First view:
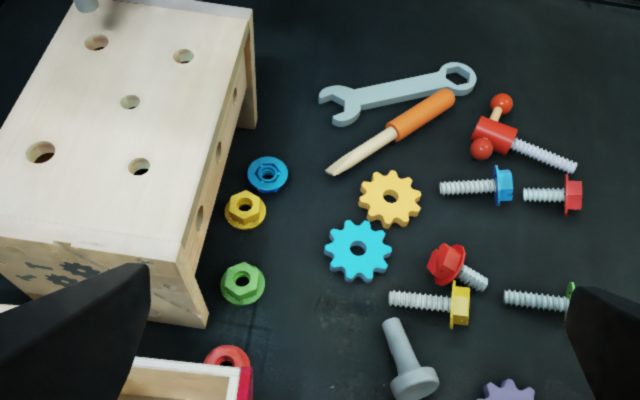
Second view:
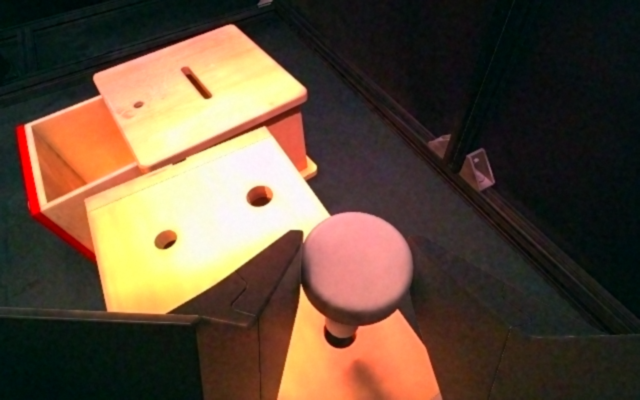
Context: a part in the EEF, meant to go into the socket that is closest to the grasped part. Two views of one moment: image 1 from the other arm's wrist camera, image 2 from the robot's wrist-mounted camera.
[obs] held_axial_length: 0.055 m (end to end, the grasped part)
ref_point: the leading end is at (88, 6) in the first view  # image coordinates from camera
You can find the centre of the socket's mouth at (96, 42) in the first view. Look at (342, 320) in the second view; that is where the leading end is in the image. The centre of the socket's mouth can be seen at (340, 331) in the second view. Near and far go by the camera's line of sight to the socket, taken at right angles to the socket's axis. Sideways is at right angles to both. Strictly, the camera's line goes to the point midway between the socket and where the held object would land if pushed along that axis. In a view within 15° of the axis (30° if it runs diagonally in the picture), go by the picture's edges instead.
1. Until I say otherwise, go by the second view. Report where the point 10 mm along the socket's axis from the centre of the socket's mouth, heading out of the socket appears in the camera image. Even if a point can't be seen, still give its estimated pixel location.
(340, 324)
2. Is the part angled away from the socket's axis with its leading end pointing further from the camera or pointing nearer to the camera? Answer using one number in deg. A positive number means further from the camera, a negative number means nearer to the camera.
0
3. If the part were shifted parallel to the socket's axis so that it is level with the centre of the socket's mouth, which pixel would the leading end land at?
(341, 339)
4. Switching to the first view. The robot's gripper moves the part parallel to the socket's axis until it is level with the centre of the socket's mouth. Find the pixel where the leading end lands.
(100, 38)
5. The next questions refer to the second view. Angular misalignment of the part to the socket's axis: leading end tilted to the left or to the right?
left
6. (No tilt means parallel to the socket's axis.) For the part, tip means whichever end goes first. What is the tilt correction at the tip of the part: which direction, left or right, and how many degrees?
Right, 4°
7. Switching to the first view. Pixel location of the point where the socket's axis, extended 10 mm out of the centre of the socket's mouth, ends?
(92, 30)
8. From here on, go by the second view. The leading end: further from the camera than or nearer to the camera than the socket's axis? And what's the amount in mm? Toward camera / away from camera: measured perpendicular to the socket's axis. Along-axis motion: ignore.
3.8 mm nearer
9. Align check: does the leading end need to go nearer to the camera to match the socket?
no
